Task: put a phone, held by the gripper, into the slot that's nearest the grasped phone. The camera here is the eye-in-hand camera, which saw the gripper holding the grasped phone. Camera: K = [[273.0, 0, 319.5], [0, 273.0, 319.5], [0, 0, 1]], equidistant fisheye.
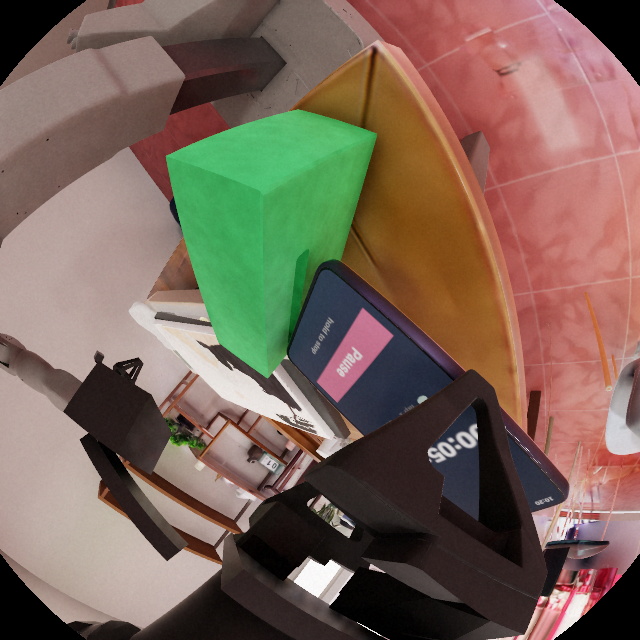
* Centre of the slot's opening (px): [296, 306]
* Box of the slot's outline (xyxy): [287, 248, 308, 345]
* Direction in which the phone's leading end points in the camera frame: [-0.69, -0.66, 0.30]
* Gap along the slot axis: 4 mm
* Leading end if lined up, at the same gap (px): [302, 310]
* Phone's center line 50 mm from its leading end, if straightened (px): [384, 361]
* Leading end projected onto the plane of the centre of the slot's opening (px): [296, 307]

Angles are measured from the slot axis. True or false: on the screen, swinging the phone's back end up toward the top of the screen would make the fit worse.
False

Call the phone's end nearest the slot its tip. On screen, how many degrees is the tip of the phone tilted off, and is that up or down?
12°, up

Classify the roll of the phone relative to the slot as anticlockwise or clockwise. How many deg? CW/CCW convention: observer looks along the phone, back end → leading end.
Clockwise, 13°

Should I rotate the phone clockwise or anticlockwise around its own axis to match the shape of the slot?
Anticlockwise

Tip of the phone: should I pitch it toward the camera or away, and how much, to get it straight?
Toward, 8°

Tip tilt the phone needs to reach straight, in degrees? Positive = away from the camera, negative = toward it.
-8°
